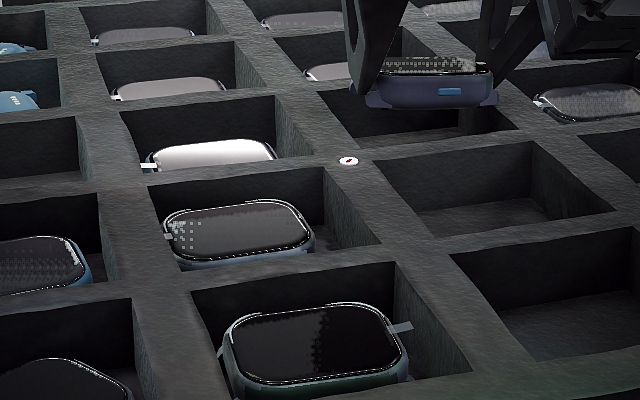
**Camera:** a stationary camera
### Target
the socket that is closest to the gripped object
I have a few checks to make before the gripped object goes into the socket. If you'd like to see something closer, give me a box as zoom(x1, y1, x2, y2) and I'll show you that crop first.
zoom(230, 0, 620, 390)
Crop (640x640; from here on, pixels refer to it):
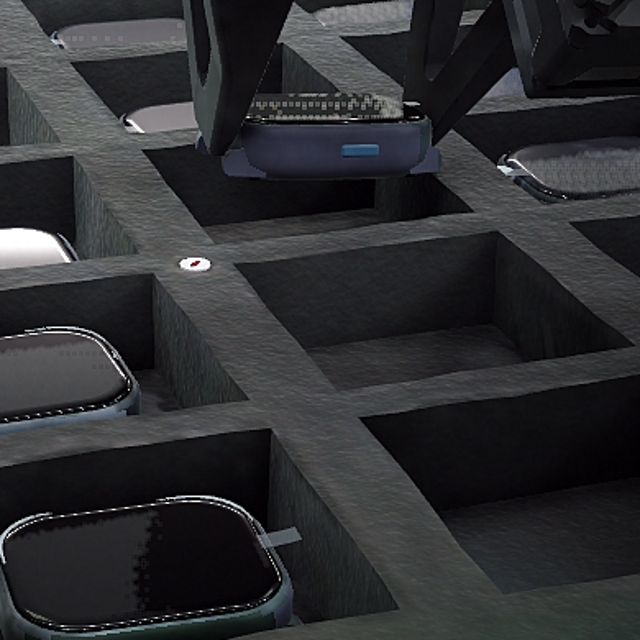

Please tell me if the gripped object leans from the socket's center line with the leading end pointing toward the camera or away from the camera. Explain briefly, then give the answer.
If it were straight, the gripped object would be seen about 69° from end-on
It's seen about 79° from end-on
Its tail end leans 79 - 69 = 10° away from the camera, so its leading end points toward the camera
So: Toward

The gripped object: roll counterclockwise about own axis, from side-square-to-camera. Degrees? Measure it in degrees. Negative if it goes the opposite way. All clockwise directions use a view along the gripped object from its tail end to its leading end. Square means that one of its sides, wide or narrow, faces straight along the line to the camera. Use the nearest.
17

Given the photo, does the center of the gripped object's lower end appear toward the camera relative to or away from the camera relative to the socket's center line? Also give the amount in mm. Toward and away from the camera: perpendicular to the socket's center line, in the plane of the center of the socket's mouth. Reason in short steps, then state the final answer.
Leading end at (315,170), socket at (301,181)
Gap along the axis ≈ 2.7 mm
Pushed straight in, it lands at (315,182)
Its miss has a component of 0.6 px toward the camera
Scale that way ≈ 1.65 px/mm
Offset = 0.6 / 1.65 = 0.4 mm
So: Toward, 0.4 mm
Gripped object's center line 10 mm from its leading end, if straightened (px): (317,126)
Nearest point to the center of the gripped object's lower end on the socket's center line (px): (301,169)
